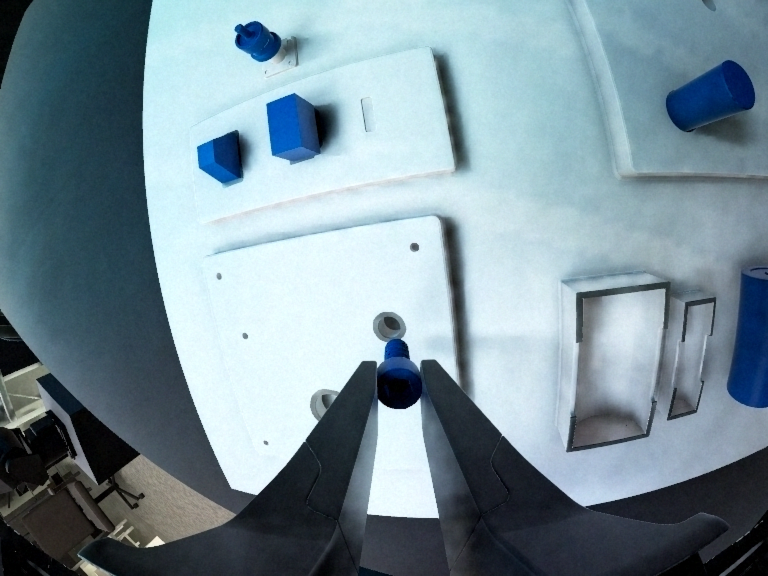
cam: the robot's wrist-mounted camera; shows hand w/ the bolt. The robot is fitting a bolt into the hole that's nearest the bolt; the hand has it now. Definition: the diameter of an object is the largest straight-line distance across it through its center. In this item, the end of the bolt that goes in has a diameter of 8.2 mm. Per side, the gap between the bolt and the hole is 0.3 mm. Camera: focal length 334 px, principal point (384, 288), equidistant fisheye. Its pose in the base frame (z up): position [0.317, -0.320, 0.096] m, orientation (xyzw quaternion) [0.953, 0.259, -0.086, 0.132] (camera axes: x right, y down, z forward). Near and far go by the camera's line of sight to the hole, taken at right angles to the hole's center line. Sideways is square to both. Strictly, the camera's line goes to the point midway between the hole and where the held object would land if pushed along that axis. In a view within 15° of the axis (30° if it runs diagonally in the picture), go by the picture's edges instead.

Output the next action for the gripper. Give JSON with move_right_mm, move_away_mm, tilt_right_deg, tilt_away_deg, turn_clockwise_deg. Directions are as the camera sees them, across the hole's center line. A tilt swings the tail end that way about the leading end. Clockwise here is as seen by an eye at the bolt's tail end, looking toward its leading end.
{"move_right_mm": -6.3, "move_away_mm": 0.2, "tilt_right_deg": -11, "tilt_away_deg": 7, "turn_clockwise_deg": 0}

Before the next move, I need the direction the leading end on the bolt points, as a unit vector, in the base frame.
[-0.19, -0.12, -0.98]

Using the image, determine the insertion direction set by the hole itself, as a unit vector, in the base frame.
[0.00, 0.00, -1.00]

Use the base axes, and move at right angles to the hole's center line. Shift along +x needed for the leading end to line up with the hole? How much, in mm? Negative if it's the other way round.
-6
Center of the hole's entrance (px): (389, 327)
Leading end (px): (396, 349)
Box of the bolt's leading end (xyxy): [384, 338, 408, 360]
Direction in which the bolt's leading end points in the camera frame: [0.01, -0.20, 0.98]
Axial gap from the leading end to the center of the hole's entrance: 14 mm
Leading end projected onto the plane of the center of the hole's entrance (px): (403, 335)
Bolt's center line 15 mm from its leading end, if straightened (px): (386, 368)
